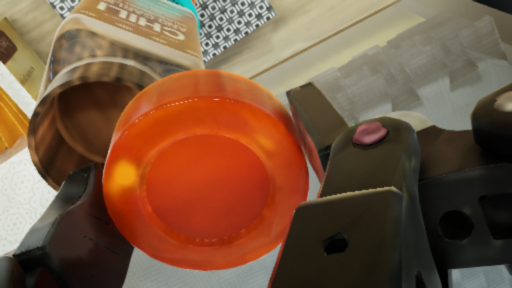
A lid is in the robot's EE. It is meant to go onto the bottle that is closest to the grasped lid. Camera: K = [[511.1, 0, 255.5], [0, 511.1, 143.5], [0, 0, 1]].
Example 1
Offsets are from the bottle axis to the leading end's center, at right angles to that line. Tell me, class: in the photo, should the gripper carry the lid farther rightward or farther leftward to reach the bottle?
It should carry it farther leftward.

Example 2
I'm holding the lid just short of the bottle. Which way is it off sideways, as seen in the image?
Right.

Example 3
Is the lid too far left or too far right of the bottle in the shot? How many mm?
Right, 24 mm

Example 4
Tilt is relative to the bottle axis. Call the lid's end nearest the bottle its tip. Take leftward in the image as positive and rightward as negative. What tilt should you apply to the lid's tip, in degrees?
3°

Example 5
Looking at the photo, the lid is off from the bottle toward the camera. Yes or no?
Yes
